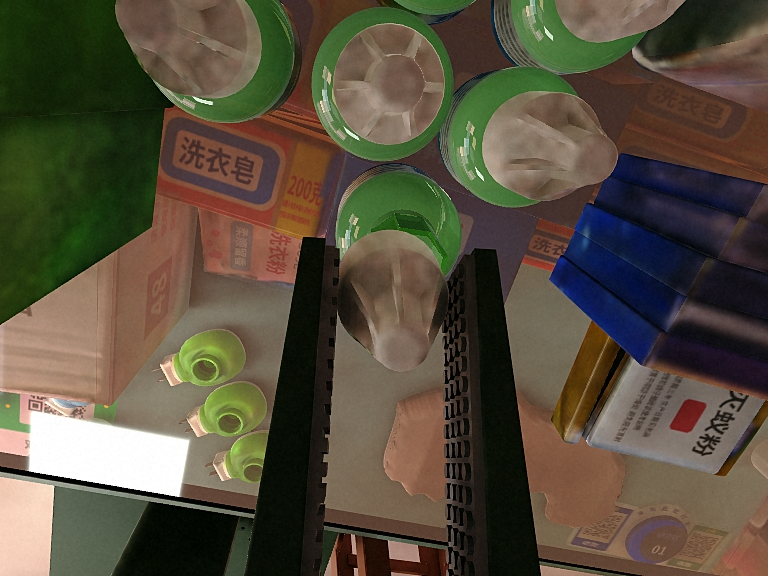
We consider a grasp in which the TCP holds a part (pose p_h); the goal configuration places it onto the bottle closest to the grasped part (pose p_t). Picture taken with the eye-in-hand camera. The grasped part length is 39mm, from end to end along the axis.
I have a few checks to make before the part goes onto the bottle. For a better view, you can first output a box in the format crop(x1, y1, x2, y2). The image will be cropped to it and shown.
crop(280, 200, 490, 410)
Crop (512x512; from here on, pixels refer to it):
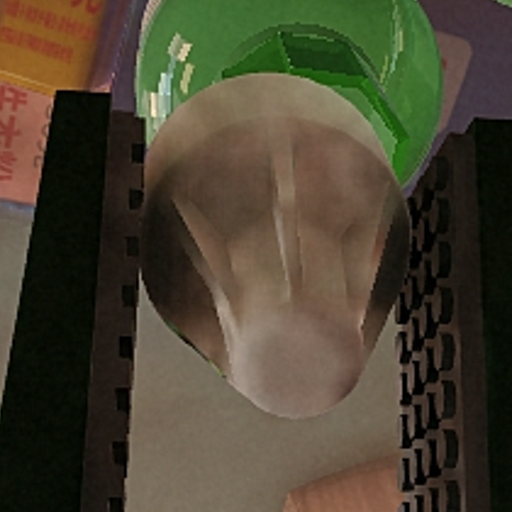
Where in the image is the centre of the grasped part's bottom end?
(265, 195)
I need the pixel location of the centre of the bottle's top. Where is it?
(312, 160)
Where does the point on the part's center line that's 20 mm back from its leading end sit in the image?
(279, 267)
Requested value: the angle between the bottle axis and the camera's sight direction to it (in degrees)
20
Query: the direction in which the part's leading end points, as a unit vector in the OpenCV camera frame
[-0.06, -0.35, 0.94]
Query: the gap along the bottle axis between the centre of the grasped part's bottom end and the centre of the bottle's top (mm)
2.6
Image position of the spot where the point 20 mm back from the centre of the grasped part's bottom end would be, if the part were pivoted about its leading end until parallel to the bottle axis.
(280, 273)
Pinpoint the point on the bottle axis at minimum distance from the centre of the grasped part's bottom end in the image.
(315, 169)
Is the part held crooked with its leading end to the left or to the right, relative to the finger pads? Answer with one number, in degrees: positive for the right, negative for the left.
0
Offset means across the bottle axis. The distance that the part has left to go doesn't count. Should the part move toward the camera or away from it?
toward
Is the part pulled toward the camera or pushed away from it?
pushed
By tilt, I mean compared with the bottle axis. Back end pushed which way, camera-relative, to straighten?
Away from the camera.
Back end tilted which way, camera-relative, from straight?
Toward the camera.
